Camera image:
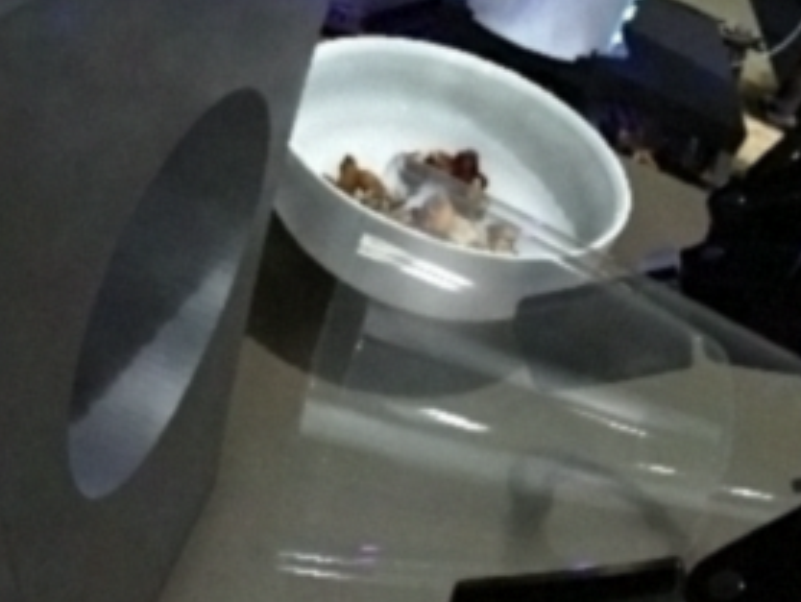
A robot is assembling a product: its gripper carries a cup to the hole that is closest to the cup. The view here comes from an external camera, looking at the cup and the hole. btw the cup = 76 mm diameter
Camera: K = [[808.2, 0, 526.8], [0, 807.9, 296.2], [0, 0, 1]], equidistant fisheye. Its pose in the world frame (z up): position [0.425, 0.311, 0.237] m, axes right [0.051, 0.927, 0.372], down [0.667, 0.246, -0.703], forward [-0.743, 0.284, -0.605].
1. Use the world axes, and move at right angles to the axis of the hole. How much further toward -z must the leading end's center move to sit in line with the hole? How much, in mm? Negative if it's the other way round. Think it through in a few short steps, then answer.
Move toward the bottom of the picture ≈ 0.5 mm, along [0.72, -0.15, -0.68]
Move away from the viewer ≈ -0.6 mm, along [-0.67, 0.14, -0.73]
z: 0.5 × -0.68 + -0.6 × -0.73 = 0.1 mm
So: -0.1
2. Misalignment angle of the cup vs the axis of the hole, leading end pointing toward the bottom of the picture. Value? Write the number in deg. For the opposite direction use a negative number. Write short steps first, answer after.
Leading end at (336, 359)
50 mm back along its center line: (603, 437)
If it were straight, that would be at (594, 459)
The difference has a component of 23.6 px toward the top of the picture
At about 5.45 px/mm, that's 23.6 / 5.45 = 4.3 mm
Its back end leans asin(4.3 / 50) = 5° that way, so its leading end points toward the bottom of the picture
So: 5
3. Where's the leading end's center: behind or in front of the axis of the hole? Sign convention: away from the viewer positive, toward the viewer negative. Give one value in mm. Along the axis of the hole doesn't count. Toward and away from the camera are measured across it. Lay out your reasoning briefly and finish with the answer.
Leading end at (336, 359), hole at (178, 296)
Gap along the axis ≈ 30.9 mm
Pushed straight in, it lands at (180, 293)
Its miss has a component of 0.9 px away from the viewer
Scale that way ≈ 1.46 px/mm
Offset = 0.9 / 1.46 = 0.6 mm
So: 0.6
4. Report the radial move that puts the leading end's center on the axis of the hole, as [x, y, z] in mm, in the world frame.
[0.8, -0.2, 0.1]
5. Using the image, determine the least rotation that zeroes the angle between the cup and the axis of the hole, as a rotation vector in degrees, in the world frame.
[-4, 1, -3]
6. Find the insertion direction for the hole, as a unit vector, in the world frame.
[-0.20, -0.98, 0.00]
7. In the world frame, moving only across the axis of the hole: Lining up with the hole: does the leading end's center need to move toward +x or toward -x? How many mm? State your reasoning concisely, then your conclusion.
Move toward the bottom of the picture ≈ 0.5 mm, along [0.72, -0.15, -0.68]
Move away from the viewer ≈ -0.6 mm, along [-0.67, 0.14, -0.73]
x: 0.5 × 0.72 + -0.6 × -0.67 = 0.8 mm
So: +x, 0.8 mm
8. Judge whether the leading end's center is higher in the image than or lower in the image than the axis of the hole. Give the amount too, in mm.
higher, 0.5 mm
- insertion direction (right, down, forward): [-0.92, -0.38, -0.13]
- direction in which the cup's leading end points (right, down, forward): [-0.95, -0.29, -0.12]
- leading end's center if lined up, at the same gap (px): (335, 362)
